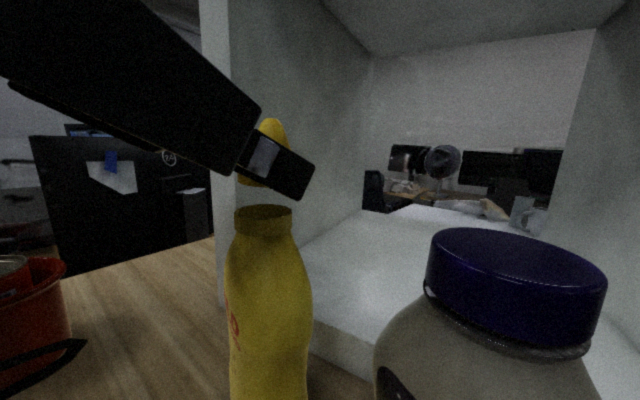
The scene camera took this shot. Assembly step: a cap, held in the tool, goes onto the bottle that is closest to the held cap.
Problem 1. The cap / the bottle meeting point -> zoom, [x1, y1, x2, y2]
[150, 70, 330, 250]
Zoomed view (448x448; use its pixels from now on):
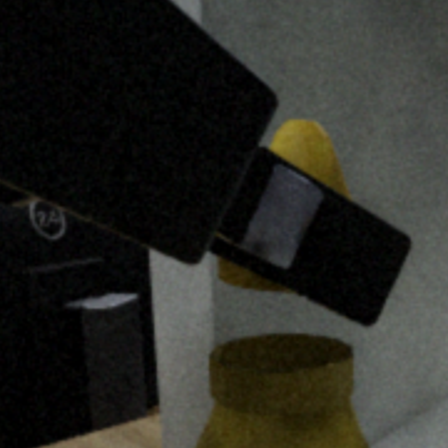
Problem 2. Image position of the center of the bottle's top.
[283, 350]
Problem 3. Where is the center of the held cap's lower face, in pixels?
[303, 276]
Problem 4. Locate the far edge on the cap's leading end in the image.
[301, 263]
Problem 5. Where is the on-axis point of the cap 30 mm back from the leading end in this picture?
[302, 145]
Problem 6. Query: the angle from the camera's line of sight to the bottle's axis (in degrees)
74°
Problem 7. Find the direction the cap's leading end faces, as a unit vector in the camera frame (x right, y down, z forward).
[-0.05, 0.97, 0.25]
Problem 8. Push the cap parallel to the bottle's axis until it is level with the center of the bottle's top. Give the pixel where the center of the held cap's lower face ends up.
[303, 341]
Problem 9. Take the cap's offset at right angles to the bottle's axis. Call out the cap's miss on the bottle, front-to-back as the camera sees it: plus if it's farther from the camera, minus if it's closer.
+7.4 mm
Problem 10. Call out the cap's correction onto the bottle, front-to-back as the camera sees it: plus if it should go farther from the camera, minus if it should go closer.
-7.4 mm
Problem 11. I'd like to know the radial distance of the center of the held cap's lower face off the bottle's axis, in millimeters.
8.8 mm
